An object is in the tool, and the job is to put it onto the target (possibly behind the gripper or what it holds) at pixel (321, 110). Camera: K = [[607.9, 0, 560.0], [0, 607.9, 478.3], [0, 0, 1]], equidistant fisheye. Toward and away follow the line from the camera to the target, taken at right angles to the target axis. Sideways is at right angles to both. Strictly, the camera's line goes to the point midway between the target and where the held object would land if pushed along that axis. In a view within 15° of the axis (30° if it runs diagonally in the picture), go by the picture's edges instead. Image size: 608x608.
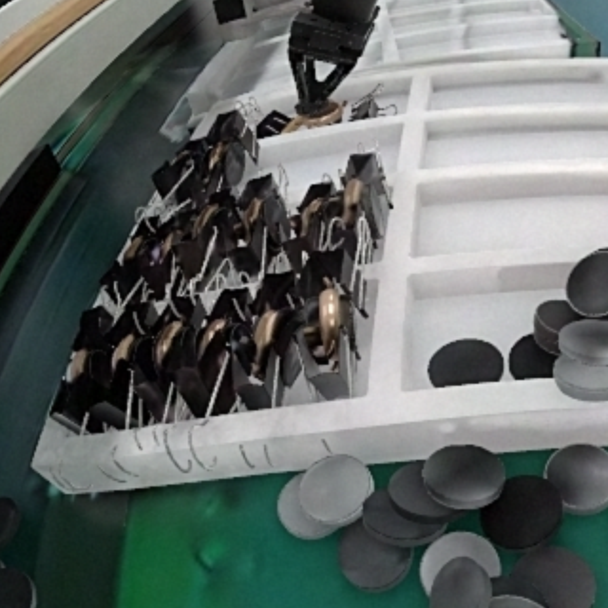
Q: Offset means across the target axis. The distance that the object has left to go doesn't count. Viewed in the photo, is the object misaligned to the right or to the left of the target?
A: Left
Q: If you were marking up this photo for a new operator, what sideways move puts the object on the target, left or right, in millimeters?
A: Right, 7 mm
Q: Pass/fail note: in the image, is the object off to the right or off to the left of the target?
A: Off to the left
